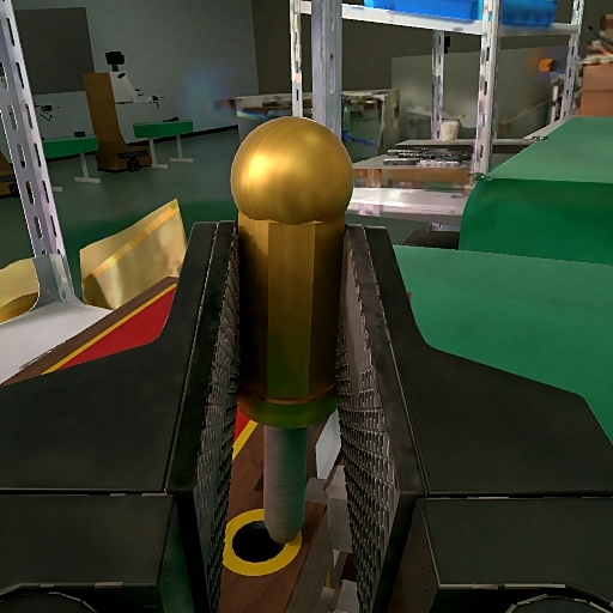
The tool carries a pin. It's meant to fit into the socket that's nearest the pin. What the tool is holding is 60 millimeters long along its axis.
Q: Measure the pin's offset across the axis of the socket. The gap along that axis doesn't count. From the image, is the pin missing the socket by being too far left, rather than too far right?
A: No

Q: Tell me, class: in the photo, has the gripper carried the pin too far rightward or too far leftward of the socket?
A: It has carried it too far rightward.

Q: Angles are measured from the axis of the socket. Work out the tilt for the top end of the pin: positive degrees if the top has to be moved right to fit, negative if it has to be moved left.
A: -5°
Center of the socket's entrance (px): [259, 539]
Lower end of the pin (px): [283, 534]
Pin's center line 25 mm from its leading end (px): [287, 392]
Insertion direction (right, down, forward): [0.06, 0.92, 0.39]
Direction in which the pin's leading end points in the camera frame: [-0.04, 0.92, 0.39]
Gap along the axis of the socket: 1.0 mm
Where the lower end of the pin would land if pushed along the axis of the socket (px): [284, 538]
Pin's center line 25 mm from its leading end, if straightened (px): [269, 392]
